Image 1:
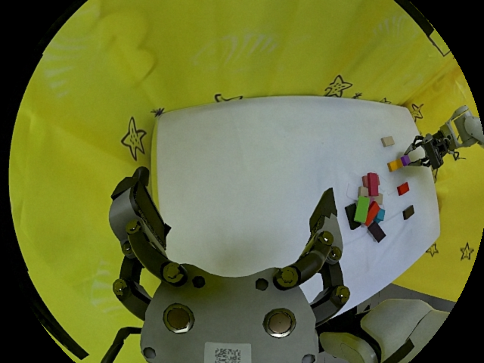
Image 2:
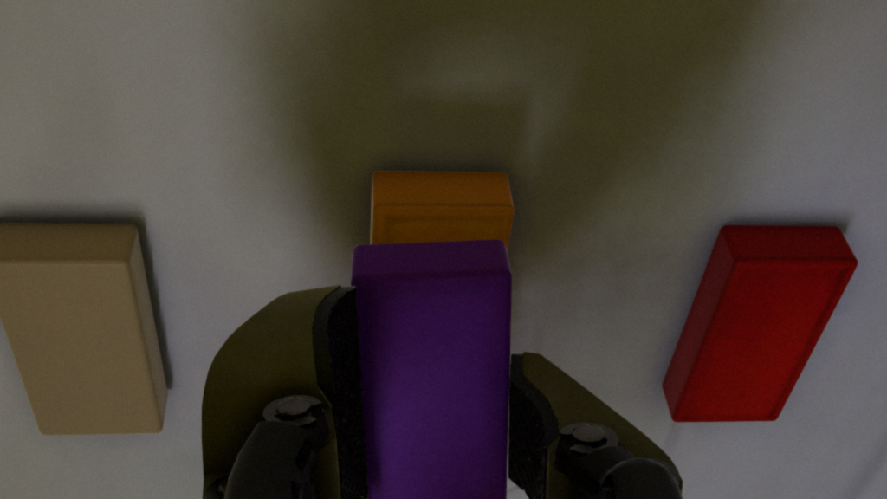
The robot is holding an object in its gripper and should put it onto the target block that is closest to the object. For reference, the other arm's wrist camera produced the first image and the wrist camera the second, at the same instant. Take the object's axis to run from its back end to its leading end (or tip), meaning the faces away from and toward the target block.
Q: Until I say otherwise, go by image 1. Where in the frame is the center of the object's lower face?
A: [404, 160]

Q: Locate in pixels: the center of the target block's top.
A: [397, 164]

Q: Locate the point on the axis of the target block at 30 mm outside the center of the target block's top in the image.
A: [404, 161]

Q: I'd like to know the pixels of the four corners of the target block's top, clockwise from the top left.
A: [389, 162], [402, 157], [405, 165], [392, 171]

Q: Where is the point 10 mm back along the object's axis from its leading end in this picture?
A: [406, 159]

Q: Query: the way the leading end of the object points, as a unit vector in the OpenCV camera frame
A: [-0.23, 0.28, 0.93]

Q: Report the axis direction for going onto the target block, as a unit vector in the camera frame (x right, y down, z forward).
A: [-0.03, 0.20, 0.98]

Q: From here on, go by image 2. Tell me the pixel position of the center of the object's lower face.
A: [431, 364]

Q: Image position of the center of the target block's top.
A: [430, 351]

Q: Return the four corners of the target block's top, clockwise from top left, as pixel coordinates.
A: [372, 206], [517, 207], [475, 461], [364, 463]

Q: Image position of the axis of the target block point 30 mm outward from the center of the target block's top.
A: [440, 459]

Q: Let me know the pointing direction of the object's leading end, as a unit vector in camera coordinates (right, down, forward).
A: [-0.06, -0.51, 0.86]

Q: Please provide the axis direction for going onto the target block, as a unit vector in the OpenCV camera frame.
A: [-0.08, -0.69, 0.72]

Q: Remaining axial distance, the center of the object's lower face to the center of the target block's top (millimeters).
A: 19 mm

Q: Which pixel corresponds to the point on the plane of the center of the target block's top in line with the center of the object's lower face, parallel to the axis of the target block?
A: [425, 296]

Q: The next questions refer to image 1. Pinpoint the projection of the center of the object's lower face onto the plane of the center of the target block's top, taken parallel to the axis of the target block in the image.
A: [400, 162]

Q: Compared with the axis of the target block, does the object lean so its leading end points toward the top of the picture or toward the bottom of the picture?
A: Down

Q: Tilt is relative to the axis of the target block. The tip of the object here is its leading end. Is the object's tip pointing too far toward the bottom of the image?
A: Yes

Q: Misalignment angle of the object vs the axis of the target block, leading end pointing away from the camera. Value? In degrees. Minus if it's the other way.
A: -13

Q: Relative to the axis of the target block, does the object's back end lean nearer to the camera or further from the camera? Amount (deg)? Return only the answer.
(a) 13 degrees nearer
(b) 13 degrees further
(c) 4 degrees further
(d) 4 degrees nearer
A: b

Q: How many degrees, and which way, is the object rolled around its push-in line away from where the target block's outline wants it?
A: 4° counterclockwise.

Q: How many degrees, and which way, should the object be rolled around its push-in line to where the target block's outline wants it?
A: 4° clockwise.

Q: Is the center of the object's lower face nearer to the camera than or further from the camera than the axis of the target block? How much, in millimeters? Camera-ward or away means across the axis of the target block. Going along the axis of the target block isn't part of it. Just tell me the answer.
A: 19 mm further

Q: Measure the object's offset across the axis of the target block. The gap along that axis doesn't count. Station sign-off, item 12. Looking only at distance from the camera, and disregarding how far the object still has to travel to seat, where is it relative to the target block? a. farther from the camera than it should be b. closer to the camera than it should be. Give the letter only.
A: a

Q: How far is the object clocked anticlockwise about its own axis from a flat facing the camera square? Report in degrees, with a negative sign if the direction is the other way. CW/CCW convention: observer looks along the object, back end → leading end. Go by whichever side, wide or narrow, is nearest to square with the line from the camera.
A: 3

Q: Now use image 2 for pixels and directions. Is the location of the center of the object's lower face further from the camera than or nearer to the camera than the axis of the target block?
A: Nearer

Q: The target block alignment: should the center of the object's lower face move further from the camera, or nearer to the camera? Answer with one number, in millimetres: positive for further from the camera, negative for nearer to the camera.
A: 19
